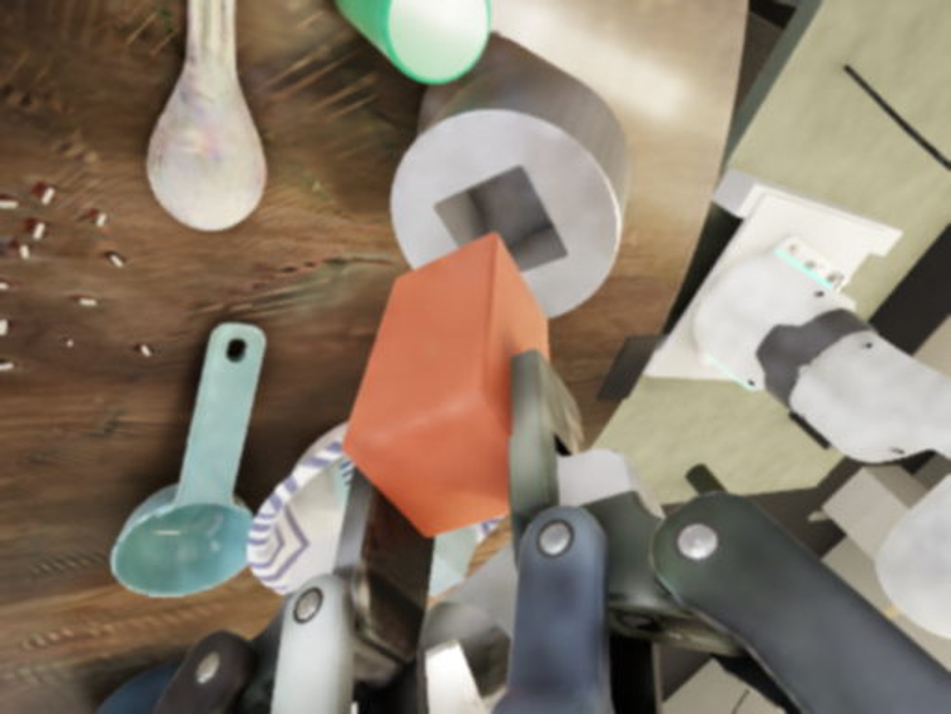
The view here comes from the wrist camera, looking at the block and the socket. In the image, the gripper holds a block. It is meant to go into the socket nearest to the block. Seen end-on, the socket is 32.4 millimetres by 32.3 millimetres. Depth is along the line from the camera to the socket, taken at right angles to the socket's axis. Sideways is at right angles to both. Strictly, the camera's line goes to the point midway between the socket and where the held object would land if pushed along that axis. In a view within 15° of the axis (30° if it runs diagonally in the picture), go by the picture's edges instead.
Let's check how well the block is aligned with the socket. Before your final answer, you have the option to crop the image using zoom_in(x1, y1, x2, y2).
zoom_in(280, 50, 770, 540)
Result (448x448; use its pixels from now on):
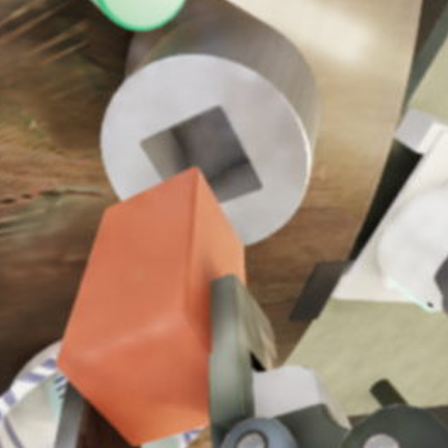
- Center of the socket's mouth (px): (200, 164)
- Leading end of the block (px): (175, 228)
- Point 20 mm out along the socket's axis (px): (186, 196)
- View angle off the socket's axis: 32°
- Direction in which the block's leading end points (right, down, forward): [0.07, -0.62, 0.78]
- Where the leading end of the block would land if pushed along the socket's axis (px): (206, 159)
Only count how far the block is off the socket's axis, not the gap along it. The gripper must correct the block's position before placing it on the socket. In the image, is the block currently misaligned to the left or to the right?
To the right
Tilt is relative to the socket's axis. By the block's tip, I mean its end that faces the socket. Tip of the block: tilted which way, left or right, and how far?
9° to the left
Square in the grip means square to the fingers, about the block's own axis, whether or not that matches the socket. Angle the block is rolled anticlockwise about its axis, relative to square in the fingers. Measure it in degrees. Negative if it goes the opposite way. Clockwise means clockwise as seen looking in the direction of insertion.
0
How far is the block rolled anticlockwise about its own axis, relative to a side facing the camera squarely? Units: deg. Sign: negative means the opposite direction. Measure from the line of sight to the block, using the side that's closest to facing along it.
+35
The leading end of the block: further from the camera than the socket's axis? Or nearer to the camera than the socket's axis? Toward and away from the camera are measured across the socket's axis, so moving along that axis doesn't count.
Nearer
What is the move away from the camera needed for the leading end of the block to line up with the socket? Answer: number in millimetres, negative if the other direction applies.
+2.8
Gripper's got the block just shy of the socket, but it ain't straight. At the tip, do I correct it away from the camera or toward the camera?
Toward
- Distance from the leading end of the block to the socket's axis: 3.0 mm
